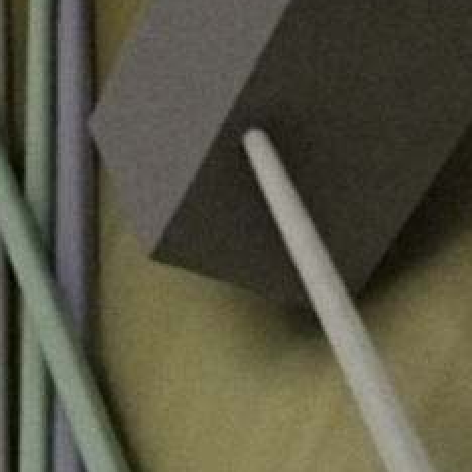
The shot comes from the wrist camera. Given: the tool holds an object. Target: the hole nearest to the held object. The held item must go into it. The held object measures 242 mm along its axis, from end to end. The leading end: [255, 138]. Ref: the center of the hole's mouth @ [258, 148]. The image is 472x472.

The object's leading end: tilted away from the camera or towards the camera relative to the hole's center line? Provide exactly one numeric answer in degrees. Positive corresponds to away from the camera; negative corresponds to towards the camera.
10
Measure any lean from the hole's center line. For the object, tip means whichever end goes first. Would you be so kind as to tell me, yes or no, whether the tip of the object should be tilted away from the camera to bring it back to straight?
No
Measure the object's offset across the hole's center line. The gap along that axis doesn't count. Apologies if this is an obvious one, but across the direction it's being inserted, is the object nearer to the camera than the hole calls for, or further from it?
nearer
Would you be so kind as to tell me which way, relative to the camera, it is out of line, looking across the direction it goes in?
Toward the camera
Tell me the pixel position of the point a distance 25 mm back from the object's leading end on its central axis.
[300, 233]
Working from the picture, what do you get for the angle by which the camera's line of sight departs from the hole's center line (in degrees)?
42
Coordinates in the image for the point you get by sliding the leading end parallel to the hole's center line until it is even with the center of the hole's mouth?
[252, 132]
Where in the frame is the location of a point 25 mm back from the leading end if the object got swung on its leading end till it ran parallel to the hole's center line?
[309, 256]
